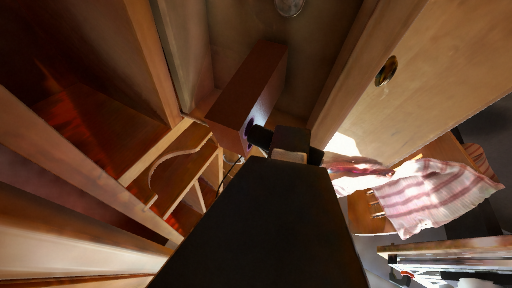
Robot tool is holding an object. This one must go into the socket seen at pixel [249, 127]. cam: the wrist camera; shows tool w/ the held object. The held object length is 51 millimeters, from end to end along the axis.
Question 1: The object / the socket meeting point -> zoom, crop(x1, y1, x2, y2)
crop(210, 70, 340, 200)
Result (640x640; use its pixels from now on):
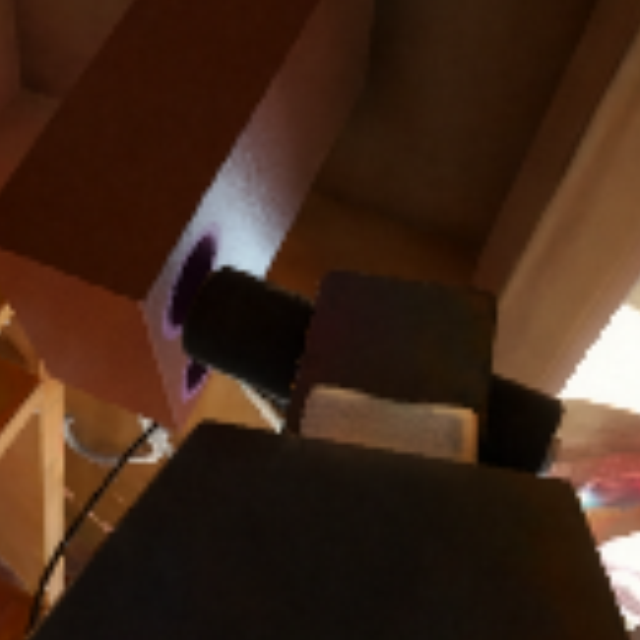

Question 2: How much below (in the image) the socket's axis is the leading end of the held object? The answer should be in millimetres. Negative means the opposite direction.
3.3

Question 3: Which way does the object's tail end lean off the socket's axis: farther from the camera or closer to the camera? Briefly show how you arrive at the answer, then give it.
If it were straight, the object would be seen about 73° from end-on
It's seen about 68° from end-on
Its tail end leans 73 - 68 = 5° closer to the camera, so its leading end points farther from the camera
Answer: Closer
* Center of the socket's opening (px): [192, 280]
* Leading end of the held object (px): [203, 309]
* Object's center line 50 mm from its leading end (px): [553, 448]
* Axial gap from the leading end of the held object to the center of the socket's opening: 5.6 mm
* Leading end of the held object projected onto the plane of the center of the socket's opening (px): [168, 295]
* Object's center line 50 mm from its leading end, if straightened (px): [552, 443]
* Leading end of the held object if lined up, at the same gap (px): [226, 293]
